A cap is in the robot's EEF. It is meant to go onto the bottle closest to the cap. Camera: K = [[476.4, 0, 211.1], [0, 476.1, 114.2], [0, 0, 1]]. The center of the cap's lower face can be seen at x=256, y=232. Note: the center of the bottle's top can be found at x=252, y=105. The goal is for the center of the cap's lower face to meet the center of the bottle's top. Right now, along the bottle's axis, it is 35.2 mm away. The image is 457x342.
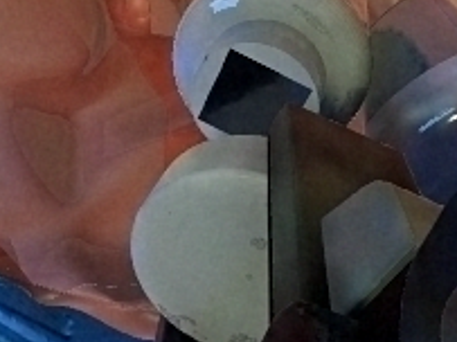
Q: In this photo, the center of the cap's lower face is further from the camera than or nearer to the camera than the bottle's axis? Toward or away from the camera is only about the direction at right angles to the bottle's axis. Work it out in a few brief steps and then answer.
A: Leading end at x=256, y=232, bottle at x=252, y=105
Gap along the axis ≈ 35.2 mm
Pushed straight on, it lands at x=282, y=136
Its miss has a component of 20.2 px further from the camera
Scale that way ≈ 3.63 px/mm
Offset = 20.2 / 3.63 = 5.6 mm
So: Further
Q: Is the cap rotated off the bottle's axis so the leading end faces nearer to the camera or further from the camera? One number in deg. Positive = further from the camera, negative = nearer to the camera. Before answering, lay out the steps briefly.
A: If it were straight, the cap would be seen about 42° from end-on
It's seen about 41° from end-on
Its rear end leans 42 - 41 = 1° nearer to the camera, so its leading end points further from the camera
So: +1
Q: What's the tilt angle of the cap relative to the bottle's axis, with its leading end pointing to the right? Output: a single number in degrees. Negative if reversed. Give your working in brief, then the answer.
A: Leading end at x=256, y=232
10 mm back along its center line: x=244, y=272
If it were straight, that would be at x=246, y=274
The difference has a component of 2.0 px to the left
At about 6.31 px/mm, that's 2.0 / 6.31 = 0.3 mm
Its rear end leans asin(0.3 / 10) = 2° that way, so its leading end points to the right
So: +2
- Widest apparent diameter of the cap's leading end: 225 px
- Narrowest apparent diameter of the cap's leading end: 172 px
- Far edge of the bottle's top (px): x=236, y=157
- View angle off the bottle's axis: 28°
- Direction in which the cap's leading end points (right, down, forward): [0.28, -0.42, 0.86]
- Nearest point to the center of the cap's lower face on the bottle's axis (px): x=215, y=192
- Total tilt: 2°
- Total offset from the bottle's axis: 10.7 mm
